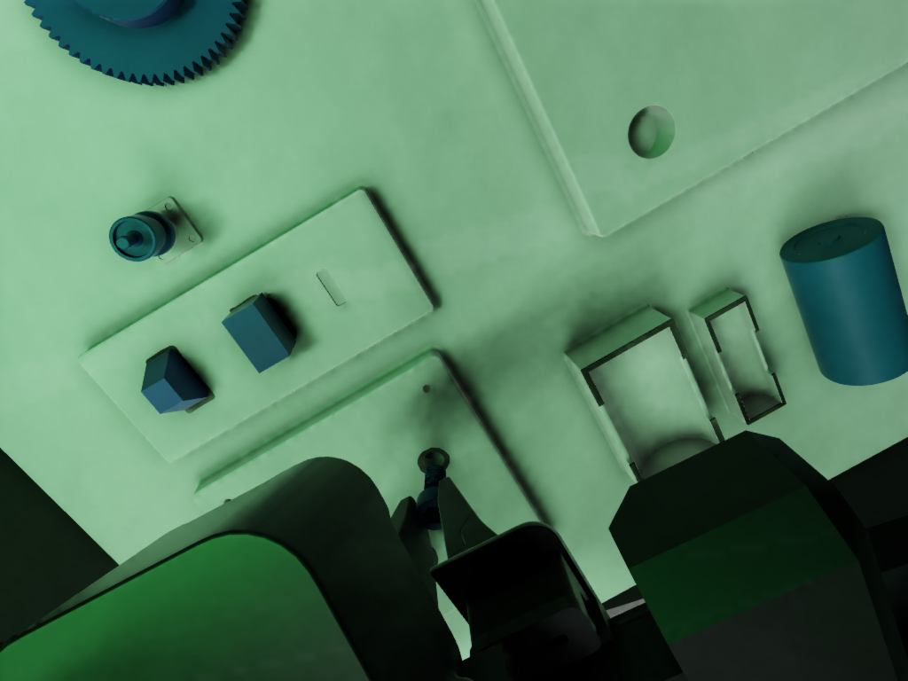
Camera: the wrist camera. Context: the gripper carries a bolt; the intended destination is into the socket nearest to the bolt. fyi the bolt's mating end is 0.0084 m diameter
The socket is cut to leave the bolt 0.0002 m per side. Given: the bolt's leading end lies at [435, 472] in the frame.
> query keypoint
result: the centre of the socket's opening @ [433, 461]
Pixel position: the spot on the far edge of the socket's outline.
[435, 471]

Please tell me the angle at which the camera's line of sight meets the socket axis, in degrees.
31°

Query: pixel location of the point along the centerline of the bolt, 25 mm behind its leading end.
[434, 510]

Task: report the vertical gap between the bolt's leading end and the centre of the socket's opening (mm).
4.4 mm

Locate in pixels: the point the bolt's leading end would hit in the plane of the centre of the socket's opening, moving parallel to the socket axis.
[434, 467]

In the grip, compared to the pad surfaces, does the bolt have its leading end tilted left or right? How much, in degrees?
right, 1°

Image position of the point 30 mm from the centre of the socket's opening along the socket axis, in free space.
[441, 505]

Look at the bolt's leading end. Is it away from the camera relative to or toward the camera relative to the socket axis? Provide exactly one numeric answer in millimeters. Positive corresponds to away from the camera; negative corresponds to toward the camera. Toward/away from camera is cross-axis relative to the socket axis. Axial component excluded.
2.5

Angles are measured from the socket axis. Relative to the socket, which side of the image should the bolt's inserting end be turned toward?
Left

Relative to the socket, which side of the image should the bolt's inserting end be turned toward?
Left

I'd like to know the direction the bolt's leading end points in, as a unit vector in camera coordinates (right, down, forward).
[-0.02, -0.31, 0.95]
